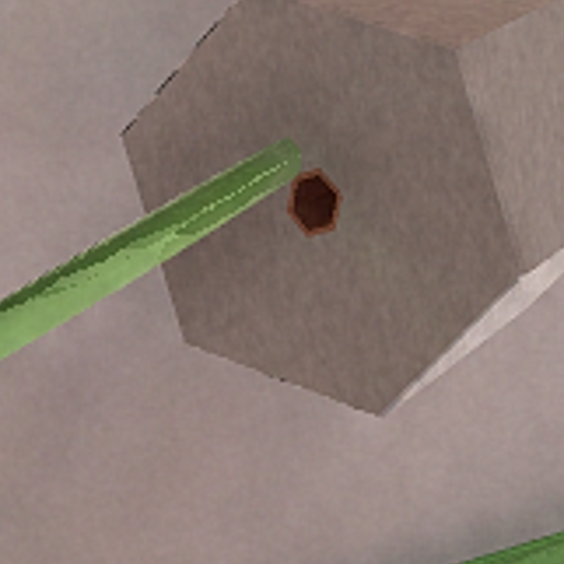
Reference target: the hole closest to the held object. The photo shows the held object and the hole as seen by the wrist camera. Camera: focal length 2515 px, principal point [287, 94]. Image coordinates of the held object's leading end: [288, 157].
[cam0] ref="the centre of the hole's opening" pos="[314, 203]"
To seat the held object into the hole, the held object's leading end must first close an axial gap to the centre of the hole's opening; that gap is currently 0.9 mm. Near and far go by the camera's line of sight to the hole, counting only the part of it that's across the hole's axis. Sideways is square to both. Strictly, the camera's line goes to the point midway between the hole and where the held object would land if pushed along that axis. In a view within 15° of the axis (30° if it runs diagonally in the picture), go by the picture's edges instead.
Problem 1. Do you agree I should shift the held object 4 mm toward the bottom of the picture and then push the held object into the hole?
Not yet. Tilt the held object's back end 5.8° away from the viewer, pivoting on its leading end. Then make that move, and guide it straight in.
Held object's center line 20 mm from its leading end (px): [197, 209]
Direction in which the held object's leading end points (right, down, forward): [0.35, -0.18, 0.92]
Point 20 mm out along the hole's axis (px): [203, 264]
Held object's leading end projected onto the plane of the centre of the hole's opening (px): [293, 154]
